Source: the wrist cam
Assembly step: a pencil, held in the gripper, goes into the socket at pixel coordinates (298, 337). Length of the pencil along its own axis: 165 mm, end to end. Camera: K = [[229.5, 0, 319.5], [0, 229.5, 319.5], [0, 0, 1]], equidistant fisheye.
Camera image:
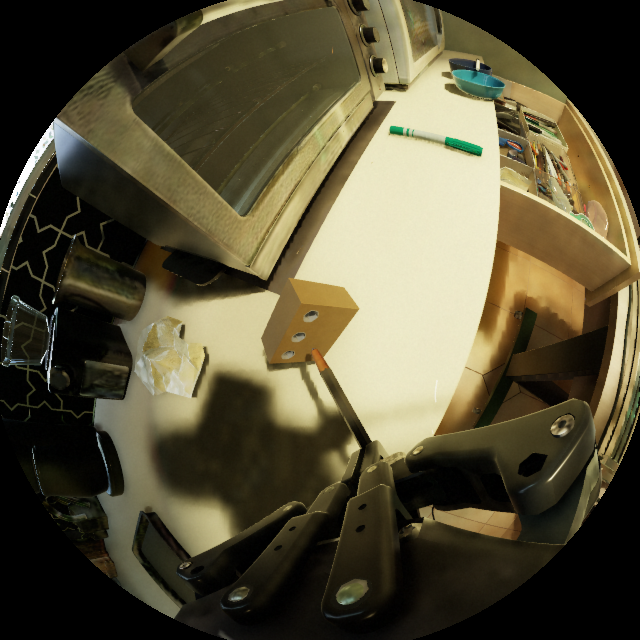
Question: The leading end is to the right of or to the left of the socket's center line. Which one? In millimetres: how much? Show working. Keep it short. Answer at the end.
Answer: Leading end at (312, 347), socket at (298, 337)
Gap along the axis ≈ 9.1 mm
Pushed straight in, it lands at (307, 337)
Its miss has a component of 8.1 px to the right
Scale that way ≈ 1.5 px/mm
Offset = 8.1 / 1.5 = 5.4 mm
So: Right, 5.4 mm
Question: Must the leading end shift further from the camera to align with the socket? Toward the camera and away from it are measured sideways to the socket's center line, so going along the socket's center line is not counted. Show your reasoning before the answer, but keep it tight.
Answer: Leading end at (312, 347), socket at (298, 337)
Gap along the axis ≈ 9.1 mm
Pushed straight in, it lands at (307, 337)
Its miss has a component of 3.6 px further from the camera
Scale that way ≈ 0.84 px/mm
Offset = 3.6 / 0.84 = 4.3 mm
So: No
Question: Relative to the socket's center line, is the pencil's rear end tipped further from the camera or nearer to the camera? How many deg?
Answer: Further, 5°
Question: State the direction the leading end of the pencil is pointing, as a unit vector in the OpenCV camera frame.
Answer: [-0.44, -0.74, 0.52]
